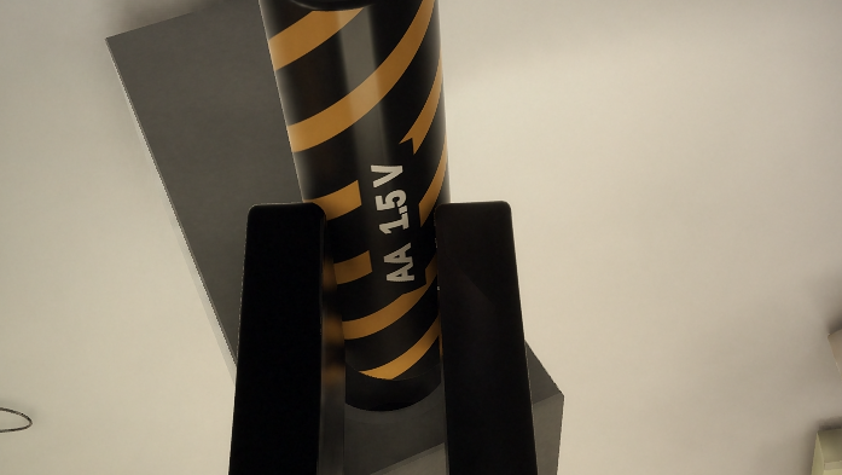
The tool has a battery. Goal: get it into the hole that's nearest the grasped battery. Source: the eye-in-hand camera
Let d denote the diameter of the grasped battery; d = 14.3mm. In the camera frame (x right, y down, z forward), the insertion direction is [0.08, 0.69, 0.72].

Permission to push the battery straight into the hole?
No. Shift the battery 1.8 mm left and 2.7 mm farther from the camera. Then push it straight in.
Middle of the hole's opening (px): [384, 355]
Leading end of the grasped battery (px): [395, 331]
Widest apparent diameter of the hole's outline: 132 px
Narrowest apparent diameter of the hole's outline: 106 px
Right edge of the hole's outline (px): [449, 346]
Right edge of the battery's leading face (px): [457, 322]
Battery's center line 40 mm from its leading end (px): [354, 41]
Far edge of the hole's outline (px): [377, 304]
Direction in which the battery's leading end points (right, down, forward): [0.09, 0.68, 0.73]
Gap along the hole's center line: 7.7 mm
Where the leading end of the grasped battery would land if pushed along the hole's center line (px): [400, 371]
